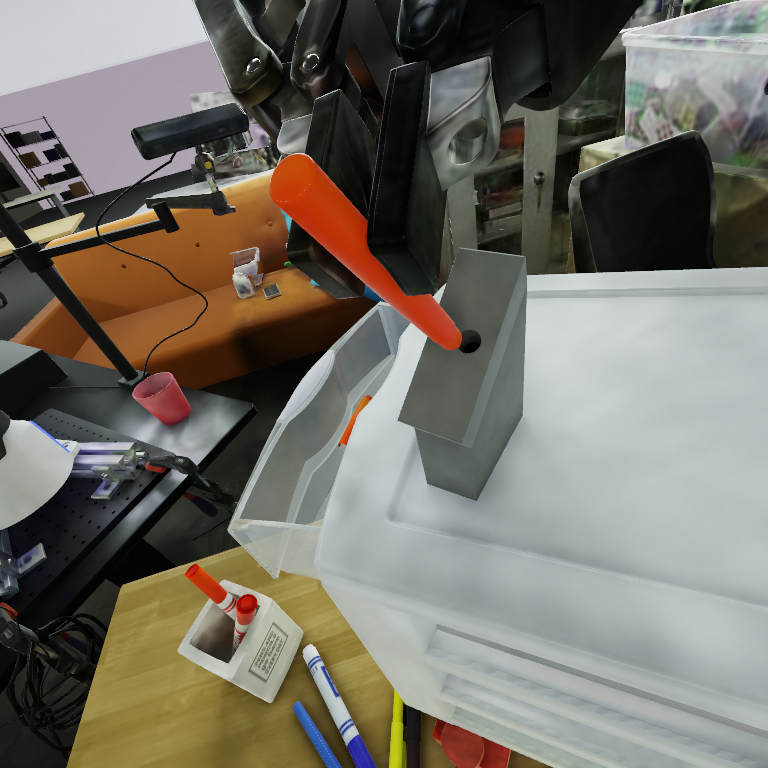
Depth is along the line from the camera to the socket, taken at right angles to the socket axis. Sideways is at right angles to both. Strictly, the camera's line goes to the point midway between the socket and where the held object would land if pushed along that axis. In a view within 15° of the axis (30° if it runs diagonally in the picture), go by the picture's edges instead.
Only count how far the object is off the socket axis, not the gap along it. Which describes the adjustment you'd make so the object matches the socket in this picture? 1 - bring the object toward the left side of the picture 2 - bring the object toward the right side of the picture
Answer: 2
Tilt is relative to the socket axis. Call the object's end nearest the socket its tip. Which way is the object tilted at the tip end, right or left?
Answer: Right
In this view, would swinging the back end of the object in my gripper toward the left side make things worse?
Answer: Yes
